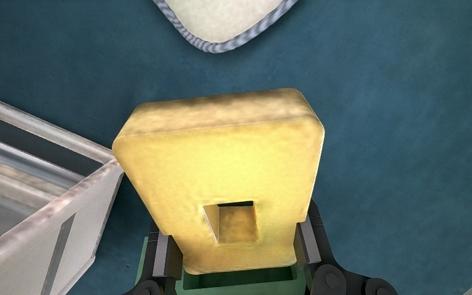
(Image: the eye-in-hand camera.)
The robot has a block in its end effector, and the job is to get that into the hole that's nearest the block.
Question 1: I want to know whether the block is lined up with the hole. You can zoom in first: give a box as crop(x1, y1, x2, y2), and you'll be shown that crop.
crop(80, 35, 340, 295)
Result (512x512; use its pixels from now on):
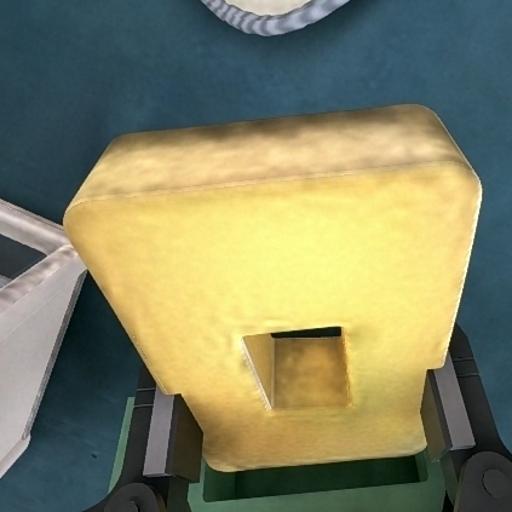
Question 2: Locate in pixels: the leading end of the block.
(316, 427)
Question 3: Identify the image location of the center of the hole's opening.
(310, 442)
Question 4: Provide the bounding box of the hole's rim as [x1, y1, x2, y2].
[201, 386, 429, 502]
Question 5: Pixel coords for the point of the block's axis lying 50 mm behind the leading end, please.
(302, 347)
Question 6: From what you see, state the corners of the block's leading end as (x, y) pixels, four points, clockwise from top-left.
(230, 402), (400, 386), (416, 456), (223, 474)
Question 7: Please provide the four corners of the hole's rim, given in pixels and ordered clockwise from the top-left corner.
(210, 409), (409, 386), (429, 481), (201, 502)
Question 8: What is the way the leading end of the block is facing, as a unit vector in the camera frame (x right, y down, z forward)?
[0.09, 0.77, 0.64]
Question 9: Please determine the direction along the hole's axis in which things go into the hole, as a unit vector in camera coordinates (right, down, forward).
[0.15, 0.63, 0.76]
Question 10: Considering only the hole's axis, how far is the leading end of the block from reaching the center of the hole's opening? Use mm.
Unclear from nearly end-on: probably 0 to 15 mm. A look from the side would help.
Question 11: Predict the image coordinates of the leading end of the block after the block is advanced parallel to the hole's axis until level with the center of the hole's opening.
(318, 430)
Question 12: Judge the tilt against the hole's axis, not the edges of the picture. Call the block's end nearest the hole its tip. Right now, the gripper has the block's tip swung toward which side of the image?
Left
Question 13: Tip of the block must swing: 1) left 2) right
2
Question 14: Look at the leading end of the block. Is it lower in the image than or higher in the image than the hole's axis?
higher
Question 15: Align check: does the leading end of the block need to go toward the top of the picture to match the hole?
no
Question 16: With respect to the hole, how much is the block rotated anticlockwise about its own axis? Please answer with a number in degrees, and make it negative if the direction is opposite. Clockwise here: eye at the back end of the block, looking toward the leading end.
0.7
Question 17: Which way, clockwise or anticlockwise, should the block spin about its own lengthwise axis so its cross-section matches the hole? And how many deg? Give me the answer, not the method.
clockwise, 0.7°
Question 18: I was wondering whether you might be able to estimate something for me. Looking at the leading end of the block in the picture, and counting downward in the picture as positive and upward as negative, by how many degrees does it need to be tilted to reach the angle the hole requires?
-10.5°
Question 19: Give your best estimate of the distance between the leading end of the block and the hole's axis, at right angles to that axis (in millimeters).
4.7 mm
